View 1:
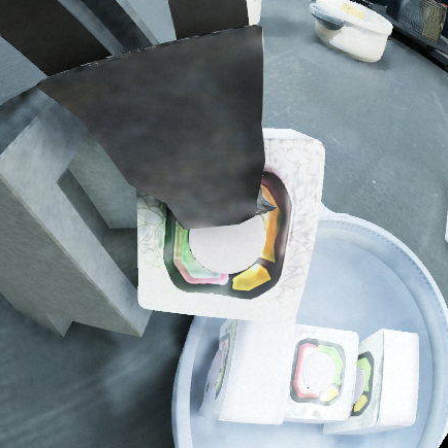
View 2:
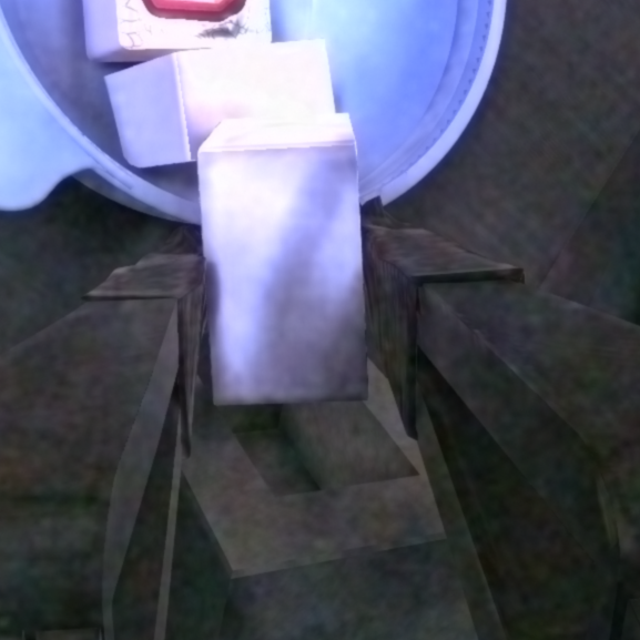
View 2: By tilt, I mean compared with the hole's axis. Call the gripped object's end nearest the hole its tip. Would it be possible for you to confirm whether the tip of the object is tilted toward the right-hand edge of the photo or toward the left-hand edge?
It is tilted toward the right-hand edge.
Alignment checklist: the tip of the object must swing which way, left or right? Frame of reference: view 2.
left
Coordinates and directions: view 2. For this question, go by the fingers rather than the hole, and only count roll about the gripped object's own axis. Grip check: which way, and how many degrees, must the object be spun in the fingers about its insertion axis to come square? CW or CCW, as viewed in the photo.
CCW 6°
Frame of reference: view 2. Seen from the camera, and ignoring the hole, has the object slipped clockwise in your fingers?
Yes
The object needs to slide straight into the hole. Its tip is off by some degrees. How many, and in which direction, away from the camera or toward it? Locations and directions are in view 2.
10 degrees, toward the camera.
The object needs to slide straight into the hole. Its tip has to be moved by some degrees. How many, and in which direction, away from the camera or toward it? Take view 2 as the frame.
10 degrees, away from the camera.
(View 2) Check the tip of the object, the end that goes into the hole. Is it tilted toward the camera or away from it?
Toward the camera
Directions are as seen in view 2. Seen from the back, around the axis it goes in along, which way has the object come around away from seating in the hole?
Clockwise
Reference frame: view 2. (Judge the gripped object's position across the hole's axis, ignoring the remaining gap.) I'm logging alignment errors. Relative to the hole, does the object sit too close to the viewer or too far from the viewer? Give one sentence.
It sits too far from the viewer.
